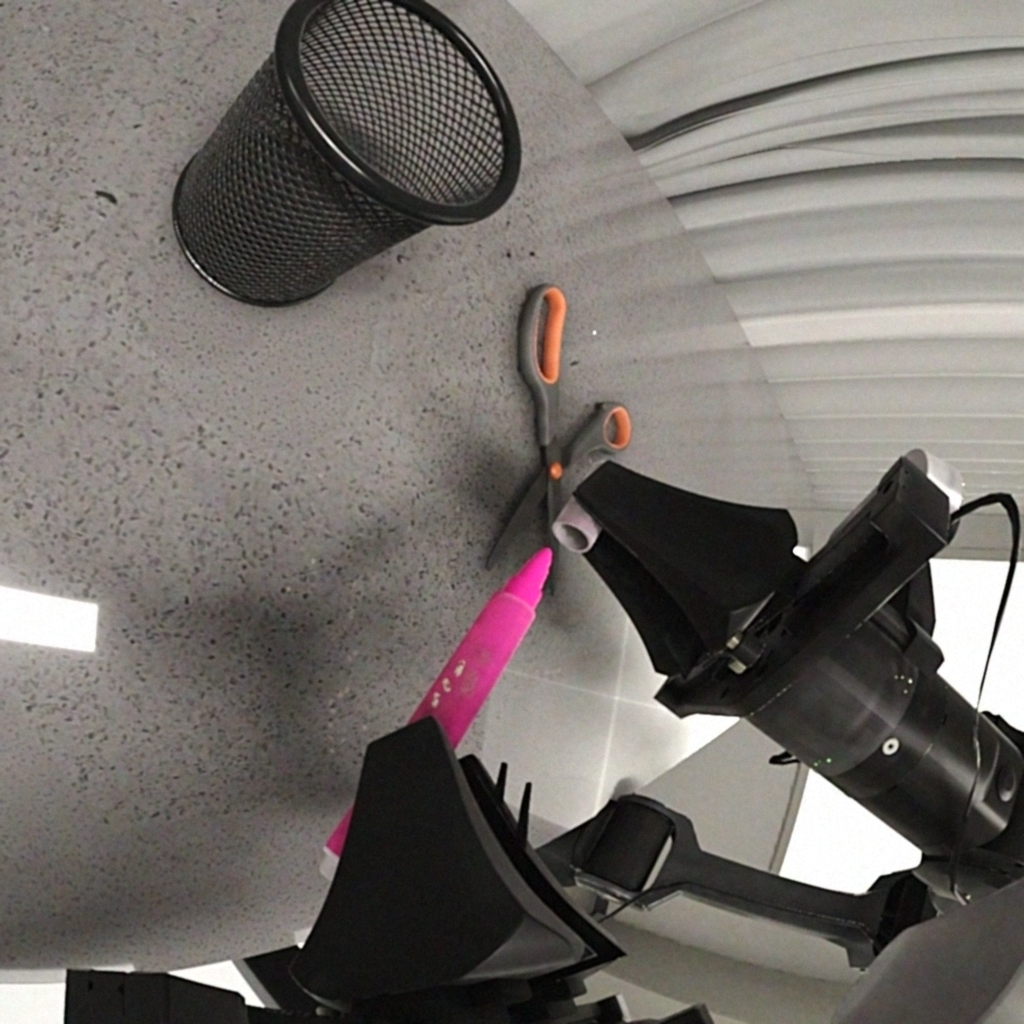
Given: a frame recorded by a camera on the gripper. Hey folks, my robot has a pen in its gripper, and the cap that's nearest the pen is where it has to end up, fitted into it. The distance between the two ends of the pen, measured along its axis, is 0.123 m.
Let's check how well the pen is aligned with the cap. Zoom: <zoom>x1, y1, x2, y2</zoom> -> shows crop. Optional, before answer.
<zoom>510, 520, 620, 630</zoom>
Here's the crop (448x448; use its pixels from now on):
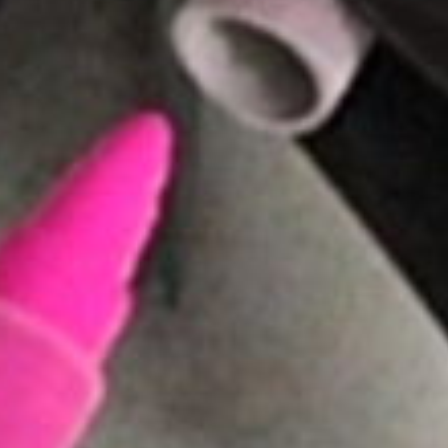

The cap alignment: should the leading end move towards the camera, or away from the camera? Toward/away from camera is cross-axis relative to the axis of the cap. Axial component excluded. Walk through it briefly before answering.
Leading end at [156, 118], cap at [253, 70]
Gap along the axis ≈ 6.7 mm
Pushed straight in, it lands at [194, 62]
Its miss has a component of 26.0 px away from the camera
Scale that way ≈ 6.57 px/mm
Offset = 26.0 / 6.57 = 4.0 mm
Final answer: Towards

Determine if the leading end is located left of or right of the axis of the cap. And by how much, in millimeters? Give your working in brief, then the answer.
Leading end at [156, 118], cap at [253, 70]
Gap along the axis ≈ 6.7 mm
Pushed straight in, it lands at [194, 62]
Its miss has a component of 53.7 px left
Scale that way ≈ 11.84 px/mm
Offset = 53.7 / 11.84 = 4.5 mm
Final answer: Left, 4.5 mm

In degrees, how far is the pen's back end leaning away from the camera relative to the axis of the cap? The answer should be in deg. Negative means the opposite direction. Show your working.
Leading end at [156, 118]
20 mm back along its center line: [46, 301]
If it were straight, that would be at [35, 298]
The difference has a component of 3.4 px towards the camera
At about 5.46 px/mm, that's 3.4 / 5.46 = 0.6 mm
Its back end leans asin(0.6 / 20) = 2° that way, so its leading end points away from the camera
Final answer: -2

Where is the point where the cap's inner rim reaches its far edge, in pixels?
[230, 104]

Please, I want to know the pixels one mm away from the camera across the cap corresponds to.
6.7

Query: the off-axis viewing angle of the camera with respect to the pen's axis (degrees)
57°

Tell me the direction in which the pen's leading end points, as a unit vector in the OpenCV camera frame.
[0.47, -0.68, 0.57]

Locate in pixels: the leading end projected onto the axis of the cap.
[216, 128]
